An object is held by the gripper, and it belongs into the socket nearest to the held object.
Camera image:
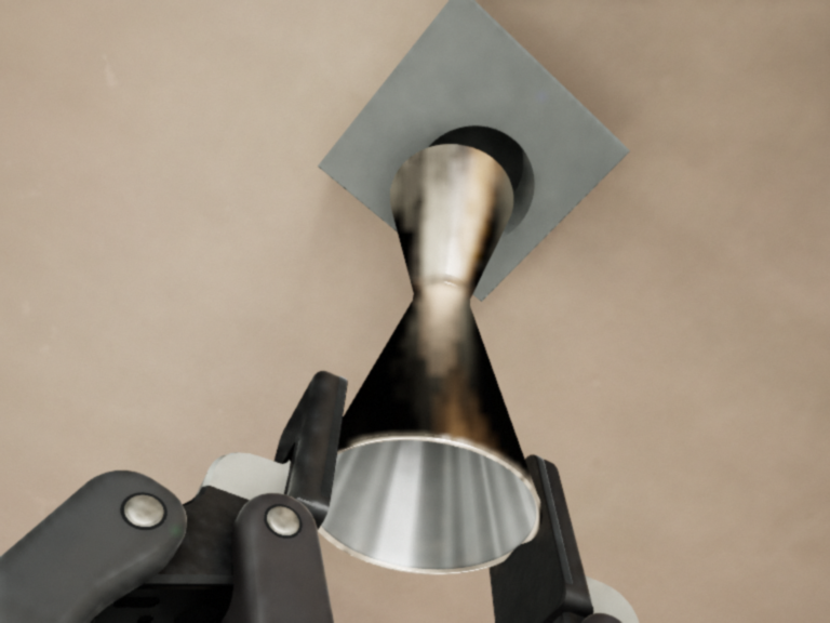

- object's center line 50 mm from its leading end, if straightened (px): (452, 250)
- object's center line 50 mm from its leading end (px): (441, 299)
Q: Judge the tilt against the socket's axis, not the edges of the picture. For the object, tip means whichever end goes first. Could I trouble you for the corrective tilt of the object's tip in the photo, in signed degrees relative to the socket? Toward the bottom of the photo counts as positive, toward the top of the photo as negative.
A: +17°
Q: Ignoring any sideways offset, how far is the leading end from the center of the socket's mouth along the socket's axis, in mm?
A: Hard to tell when looking along the axis: roughly 0 to 21 mm. A look from the side would help.
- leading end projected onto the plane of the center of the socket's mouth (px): (451, 188)
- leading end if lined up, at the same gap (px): (475, 199)
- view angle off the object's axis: 32 degrees
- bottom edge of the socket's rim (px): (471, 245)
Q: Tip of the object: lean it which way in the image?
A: Left
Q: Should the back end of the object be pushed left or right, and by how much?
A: Right, 3°
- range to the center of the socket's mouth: 23.6 cm
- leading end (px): (451, 200)
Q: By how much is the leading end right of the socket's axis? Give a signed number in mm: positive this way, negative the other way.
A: -7.6
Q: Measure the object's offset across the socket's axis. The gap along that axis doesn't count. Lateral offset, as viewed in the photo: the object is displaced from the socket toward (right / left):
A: Left
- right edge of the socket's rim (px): (534, 188)
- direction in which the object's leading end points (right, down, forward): [0.09, -0.65, 0.75]
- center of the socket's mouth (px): (473, 187)
